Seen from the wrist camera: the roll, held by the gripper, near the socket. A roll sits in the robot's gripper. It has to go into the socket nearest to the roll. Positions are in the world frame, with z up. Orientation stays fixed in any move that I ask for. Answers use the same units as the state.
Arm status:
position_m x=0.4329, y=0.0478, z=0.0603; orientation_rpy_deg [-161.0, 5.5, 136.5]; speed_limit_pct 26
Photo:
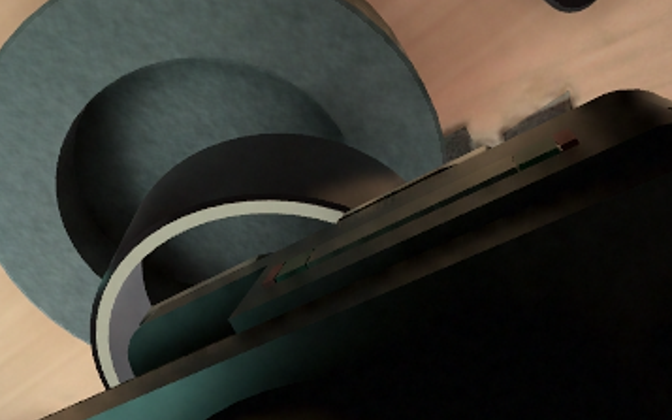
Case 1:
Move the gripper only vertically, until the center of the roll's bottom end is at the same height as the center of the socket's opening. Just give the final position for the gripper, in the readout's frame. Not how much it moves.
x=0.4329, y=0.0478, z=0.0415
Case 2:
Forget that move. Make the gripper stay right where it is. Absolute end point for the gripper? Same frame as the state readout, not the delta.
x=0.4329, y=0.0478, z=0.0603
